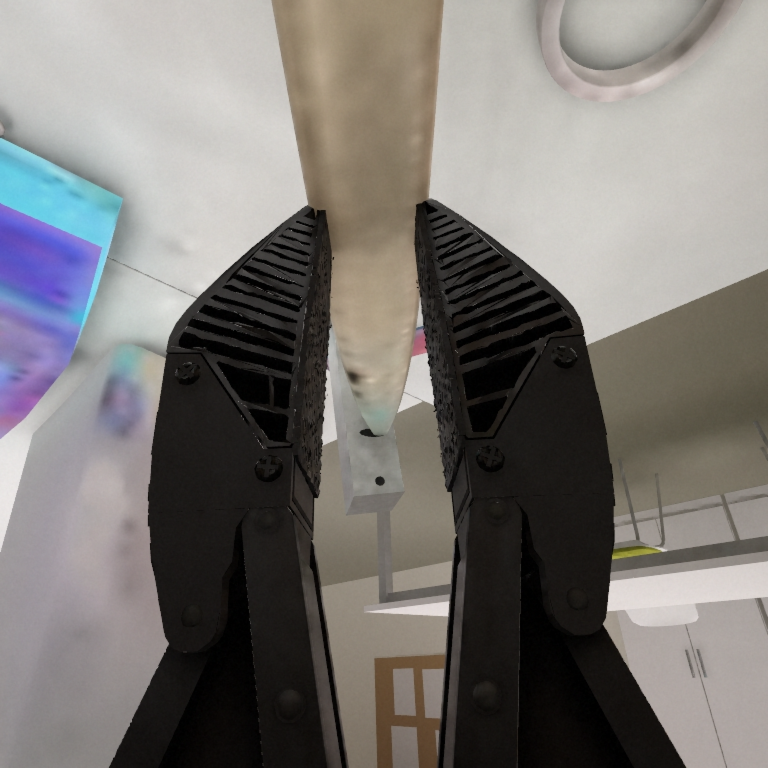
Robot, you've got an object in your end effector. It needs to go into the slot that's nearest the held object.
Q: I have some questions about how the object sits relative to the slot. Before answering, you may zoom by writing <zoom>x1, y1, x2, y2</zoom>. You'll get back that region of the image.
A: <zoom>330, 390, 430, 490</zoom>
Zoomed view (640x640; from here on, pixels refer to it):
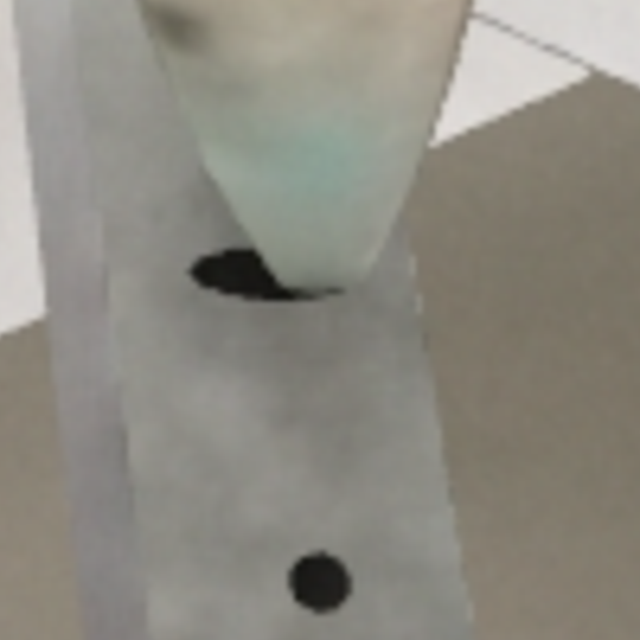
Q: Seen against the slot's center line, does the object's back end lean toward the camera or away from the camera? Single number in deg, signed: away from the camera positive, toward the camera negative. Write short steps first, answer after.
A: Leading end at (323, 283)
30 mm back along its center line: (315, 107)
If it were straight, that would be at (396, 110)
The difference has a component of 24.7 px toward the camera
At about 13.18 px/mm, that's 24.7 / 13.18 = 1.9 mm
Its back end leans asin(1.9 / 30) = 4° that way, so its leading end points away from the camera
Answer: -4
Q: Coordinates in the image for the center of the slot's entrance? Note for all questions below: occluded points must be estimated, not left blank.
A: (274, 273)
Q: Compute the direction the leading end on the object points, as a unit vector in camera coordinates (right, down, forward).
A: [0.01, 0.48, 0.88]
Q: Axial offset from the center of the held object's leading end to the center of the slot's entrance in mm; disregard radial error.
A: 2.4 mm
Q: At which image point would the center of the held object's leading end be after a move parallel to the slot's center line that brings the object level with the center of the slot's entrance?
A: (318, 295)
